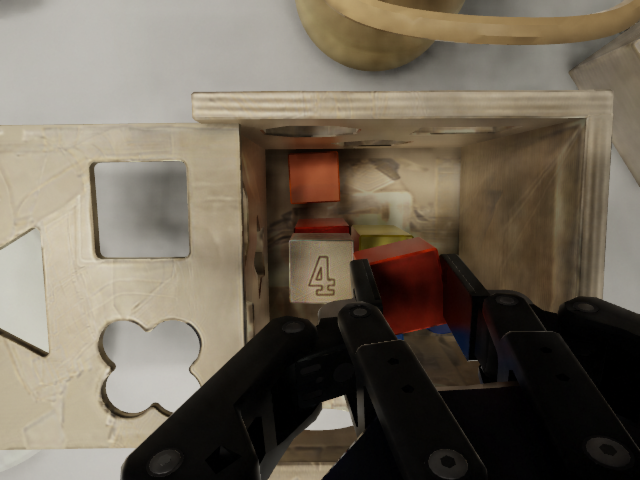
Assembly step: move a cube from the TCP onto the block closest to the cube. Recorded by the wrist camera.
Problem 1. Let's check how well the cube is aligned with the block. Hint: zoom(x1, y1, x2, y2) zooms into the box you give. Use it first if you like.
zoom(320, 180, 480, 340)
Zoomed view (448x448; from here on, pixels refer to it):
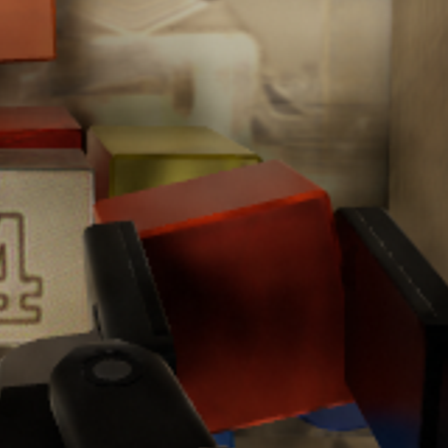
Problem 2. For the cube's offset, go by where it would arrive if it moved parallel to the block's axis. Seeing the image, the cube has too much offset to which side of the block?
The left
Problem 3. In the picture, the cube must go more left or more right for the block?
More right
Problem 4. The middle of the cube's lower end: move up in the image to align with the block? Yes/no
no
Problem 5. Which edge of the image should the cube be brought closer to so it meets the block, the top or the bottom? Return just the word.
bottom
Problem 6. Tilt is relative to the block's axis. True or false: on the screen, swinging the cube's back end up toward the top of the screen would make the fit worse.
False
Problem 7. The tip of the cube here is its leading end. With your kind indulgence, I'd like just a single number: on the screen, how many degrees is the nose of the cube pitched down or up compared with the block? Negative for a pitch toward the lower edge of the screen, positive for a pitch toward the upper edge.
+2°
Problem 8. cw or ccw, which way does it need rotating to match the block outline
cw
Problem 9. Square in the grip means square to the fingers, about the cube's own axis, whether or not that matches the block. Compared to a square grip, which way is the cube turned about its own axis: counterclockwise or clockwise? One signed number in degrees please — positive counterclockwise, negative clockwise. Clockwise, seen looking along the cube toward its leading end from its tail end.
10
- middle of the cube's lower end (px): x=205, y=271
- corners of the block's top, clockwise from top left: x=109, y=152, x=265, y=154, x=259, y=307, x=106, y=305
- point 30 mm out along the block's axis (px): x=212, y=262
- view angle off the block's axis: 13 deg
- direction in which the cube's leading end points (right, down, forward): [-0.01, -0.16, 0.99]
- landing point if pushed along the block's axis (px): x=166, y=222
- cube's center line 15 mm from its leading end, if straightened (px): x=223, y=293
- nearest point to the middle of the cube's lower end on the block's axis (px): x=229, y=281
